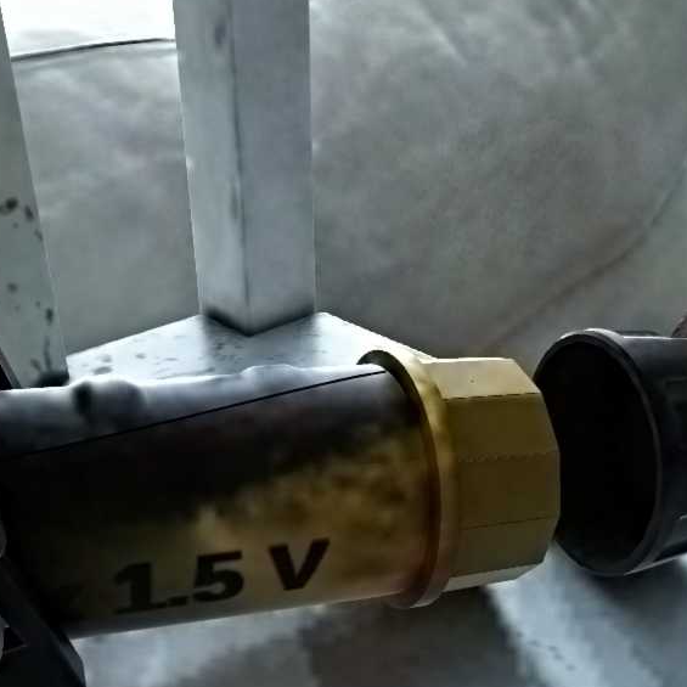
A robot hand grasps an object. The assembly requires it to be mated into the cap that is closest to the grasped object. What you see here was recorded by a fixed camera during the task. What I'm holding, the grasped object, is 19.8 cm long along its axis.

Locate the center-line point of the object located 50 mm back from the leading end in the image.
(261, 493)
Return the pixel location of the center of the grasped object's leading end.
(499, 467)
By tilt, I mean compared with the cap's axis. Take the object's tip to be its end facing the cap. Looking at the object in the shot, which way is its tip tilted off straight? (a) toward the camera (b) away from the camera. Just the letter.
b
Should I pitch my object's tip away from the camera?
No.
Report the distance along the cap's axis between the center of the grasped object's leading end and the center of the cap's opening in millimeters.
19.0 mm
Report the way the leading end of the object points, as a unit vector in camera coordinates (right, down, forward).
[0.90, -0.10, 0.43]
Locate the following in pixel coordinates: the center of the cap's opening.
(585, 454)
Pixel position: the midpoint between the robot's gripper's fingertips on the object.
(21, 600)
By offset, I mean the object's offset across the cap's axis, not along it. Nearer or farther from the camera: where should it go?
nearer
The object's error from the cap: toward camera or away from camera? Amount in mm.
Away from camera, 3.2 mm.
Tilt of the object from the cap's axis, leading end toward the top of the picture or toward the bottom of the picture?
Down
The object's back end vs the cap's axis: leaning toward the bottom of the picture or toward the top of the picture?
Up
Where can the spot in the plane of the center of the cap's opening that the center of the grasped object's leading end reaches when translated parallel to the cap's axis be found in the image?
(577, 455)
